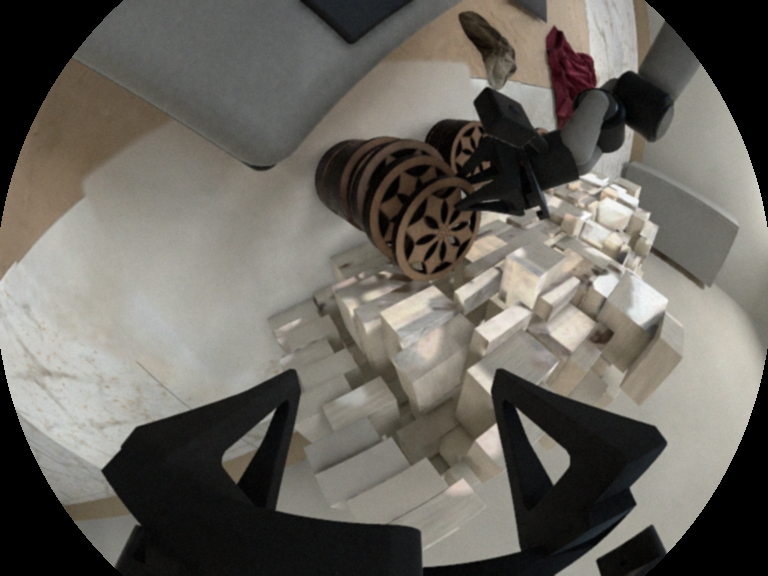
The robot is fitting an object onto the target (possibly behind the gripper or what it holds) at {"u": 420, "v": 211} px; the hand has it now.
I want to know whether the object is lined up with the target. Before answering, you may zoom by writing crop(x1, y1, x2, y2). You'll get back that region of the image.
crop(320, 110, 560, 350)
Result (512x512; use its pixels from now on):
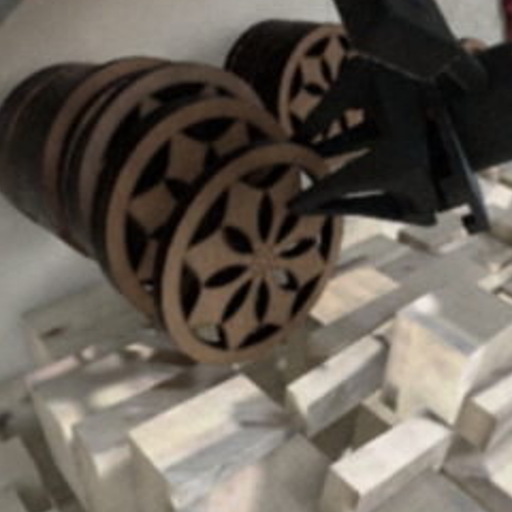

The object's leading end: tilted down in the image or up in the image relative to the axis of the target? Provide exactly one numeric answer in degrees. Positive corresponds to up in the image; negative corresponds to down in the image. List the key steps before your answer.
Leading end at (252, 254)
10 mm back along its center line: (264, 261)
If it were straight, that would be at (263, 261)
The difference has a component of 0.0 px down in the image
At about 1.77 px/mm, that's 0.0 / 1.77 = 0.0 mm
Its rear end leans asin(0.0 / 10) = 0° that way
So: 0

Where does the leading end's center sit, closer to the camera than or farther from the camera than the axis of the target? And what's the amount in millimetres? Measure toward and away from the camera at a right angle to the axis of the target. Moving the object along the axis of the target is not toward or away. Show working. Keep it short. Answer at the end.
Leading end at (252, 254), target at (214, 215)
Gap along the axis ≈ 19.3 mm
Pushed straight on, it lands at (231, 242)
Its miss has a component of 28.7 px farther from the camera
Scale that way ≈ 1.26 px/mm
Offset = 28.7 / 1.26 = 22.8 mm
So: 22.8 mm farther

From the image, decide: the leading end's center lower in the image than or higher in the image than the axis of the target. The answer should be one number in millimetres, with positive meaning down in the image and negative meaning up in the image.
8.6

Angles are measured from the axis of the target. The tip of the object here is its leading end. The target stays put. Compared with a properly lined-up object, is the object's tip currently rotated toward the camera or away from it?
The tip is rotated 2° toward the camera.

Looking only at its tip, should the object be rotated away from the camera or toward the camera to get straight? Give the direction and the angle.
Away from the camera, 2°

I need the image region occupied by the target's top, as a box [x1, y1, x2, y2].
[106, 98, 300, 321]

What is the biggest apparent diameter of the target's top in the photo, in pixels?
236

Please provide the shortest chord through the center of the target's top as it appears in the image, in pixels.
180

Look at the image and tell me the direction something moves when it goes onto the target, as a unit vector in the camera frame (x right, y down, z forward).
[-0.49, -0.52, 0.70]

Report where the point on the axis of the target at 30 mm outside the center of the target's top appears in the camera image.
(247, 234)
